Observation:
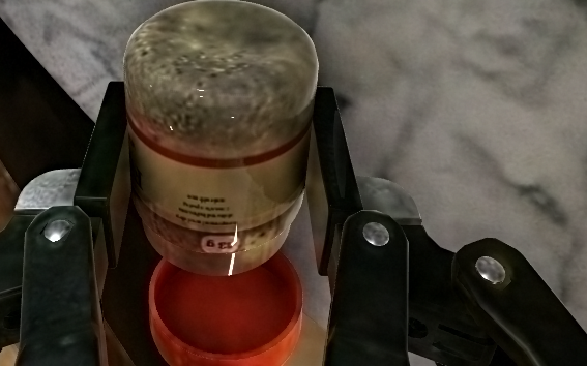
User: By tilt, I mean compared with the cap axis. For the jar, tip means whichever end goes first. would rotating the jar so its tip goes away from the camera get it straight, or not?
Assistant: no
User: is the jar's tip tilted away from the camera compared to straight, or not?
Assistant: yes
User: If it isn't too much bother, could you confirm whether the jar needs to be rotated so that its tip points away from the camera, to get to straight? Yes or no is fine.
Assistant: No
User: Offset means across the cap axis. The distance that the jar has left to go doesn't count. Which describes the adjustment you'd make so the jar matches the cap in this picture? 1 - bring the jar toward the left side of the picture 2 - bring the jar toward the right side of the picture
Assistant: 2
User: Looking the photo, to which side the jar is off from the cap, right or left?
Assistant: Left
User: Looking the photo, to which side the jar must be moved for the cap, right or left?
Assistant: Right
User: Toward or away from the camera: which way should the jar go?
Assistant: Away from the camera
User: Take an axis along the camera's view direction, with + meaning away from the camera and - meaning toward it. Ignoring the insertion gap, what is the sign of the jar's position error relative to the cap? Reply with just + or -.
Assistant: -
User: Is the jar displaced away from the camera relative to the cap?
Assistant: No
